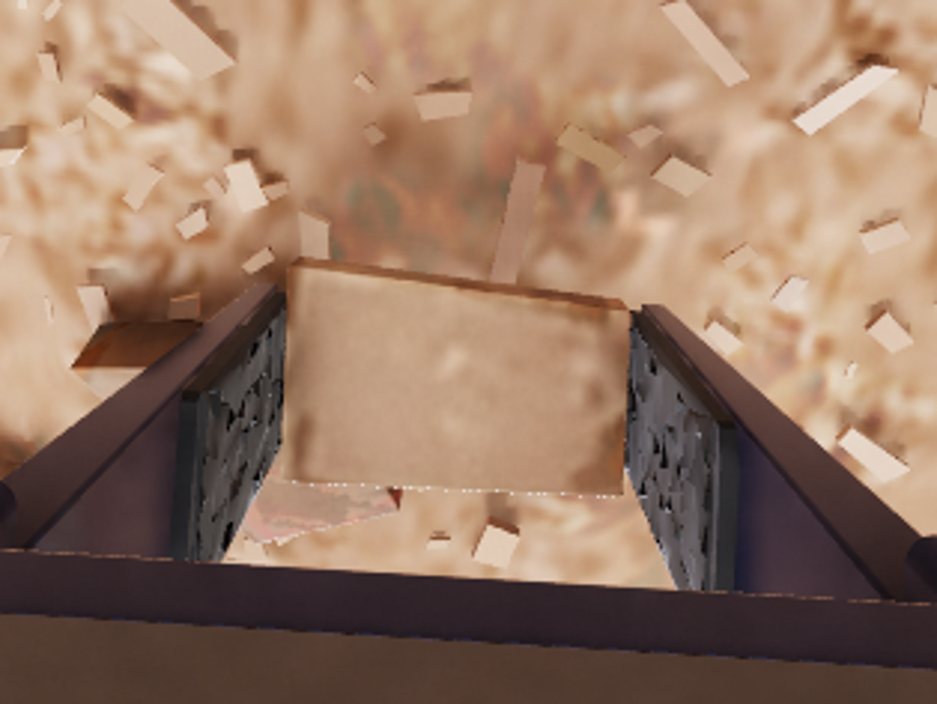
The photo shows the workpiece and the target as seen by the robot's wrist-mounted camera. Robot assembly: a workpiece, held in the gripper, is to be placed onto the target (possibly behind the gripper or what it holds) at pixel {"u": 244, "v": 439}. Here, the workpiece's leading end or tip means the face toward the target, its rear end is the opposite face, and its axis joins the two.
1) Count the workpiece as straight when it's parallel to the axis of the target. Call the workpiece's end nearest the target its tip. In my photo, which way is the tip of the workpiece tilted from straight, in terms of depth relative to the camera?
Away from the camera
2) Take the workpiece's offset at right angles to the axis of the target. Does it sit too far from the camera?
No.
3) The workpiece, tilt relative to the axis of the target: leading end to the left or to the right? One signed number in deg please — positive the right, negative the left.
3.1
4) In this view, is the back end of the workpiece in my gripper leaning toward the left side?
Yes
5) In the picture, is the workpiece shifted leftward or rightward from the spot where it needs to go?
It's shifted rightward.
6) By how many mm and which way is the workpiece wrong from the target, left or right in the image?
33.1 mm right
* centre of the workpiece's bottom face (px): x=456, y=365
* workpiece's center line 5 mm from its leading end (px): x=455, y=374
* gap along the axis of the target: 5.9 mm
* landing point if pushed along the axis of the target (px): x=457, y=343
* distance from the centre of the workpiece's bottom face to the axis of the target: 44.3 mm
